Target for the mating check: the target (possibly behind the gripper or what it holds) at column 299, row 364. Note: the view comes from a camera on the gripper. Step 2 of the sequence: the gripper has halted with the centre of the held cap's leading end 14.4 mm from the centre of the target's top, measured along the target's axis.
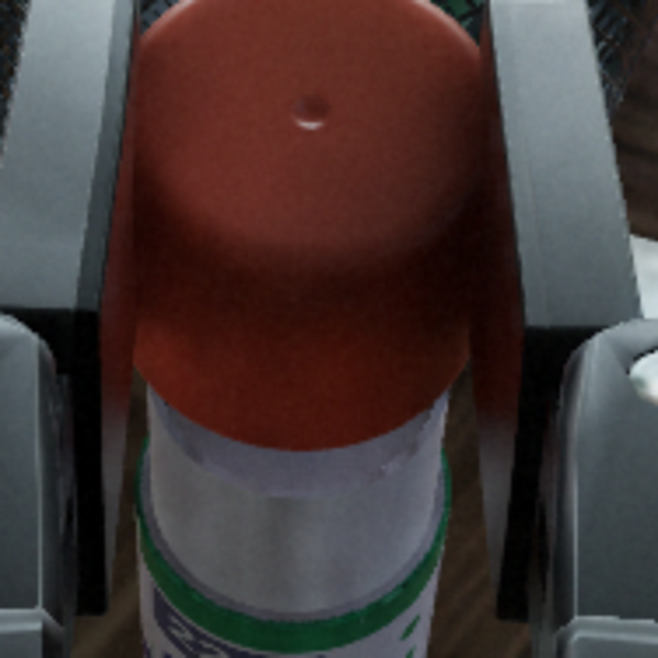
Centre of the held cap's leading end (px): (298, 291)
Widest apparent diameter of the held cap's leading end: 369 px
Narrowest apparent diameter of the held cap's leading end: 310 px
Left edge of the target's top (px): (145, 356)
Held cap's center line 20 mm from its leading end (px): (309, 125)
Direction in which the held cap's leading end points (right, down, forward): [-0.07, 0.54, 0.84]
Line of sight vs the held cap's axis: 32°
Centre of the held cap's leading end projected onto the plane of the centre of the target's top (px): (293, 393)
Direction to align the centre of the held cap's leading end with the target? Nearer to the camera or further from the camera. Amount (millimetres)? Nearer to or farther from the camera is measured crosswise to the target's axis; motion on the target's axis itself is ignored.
Further, 2.6 mm
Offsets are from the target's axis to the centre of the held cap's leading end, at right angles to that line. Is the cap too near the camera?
Yes
